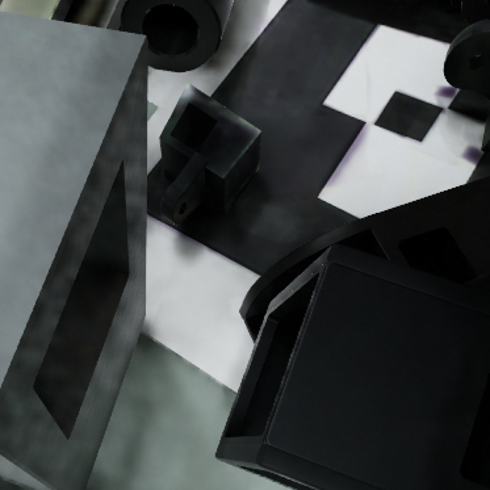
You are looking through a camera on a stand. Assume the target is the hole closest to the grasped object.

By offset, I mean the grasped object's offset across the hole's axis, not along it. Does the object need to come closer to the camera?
Yes.
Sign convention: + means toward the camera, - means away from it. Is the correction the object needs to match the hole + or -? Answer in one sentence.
The correction is +.
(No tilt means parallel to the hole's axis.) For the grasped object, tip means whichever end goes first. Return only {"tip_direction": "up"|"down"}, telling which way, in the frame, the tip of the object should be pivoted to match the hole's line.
{"tip_direction": "down"}
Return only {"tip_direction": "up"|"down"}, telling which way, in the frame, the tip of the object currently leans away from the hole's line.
{"tip_direction": "up"}
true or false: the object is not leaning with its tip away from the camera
true
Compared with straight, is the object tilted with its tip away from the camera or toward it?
It's tilted with its tip toward the camera.
